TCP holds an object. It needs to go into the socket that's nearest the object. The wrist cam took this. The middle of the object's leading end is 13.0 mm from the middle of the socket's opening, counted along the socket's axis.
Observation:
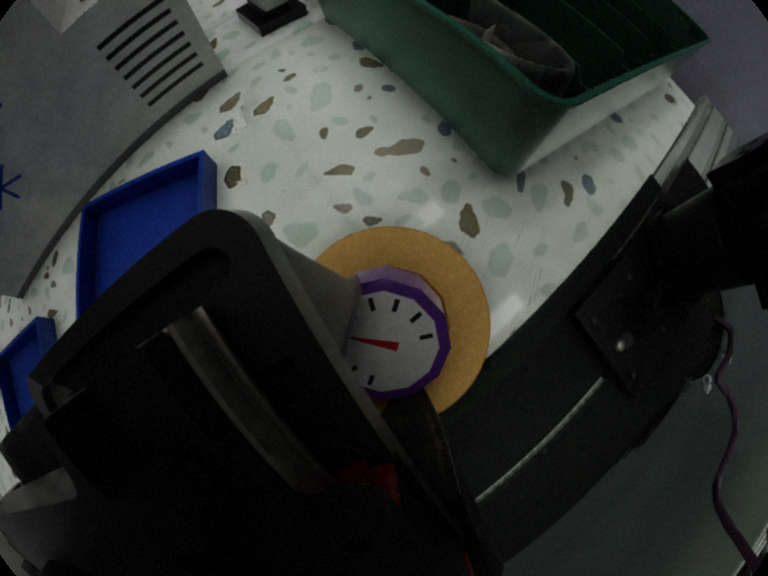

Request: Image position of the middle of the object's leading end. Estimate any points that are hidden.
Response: (385, 323)

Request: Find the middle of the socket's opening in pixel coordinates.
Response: (390, 324)

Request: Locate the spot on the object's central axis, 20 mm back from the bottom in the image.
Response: (382, 345)

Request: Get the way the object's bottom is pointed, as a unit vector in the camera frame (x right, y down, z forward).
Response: [0.06, -0.28, 0.96]

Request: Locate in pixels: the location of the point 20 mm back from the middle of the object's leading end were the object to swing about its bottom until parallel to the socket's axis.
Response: (385, 320)

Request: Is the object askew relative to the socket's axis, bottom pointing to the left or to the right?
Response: Right

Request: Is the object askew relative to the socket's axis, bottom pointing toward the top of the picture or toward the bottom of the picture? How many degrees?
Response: Up, 25°

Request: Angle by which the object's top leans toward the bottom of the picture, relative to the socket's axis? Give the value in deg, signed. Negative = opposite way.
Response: 25

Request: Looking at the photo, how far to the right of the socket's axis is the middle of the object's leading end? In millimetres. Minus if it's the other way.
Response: -2

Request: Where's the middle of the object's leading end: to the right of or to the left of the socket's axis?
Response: Left

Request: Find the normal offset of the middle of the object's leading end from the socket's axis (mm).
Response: 2 mm
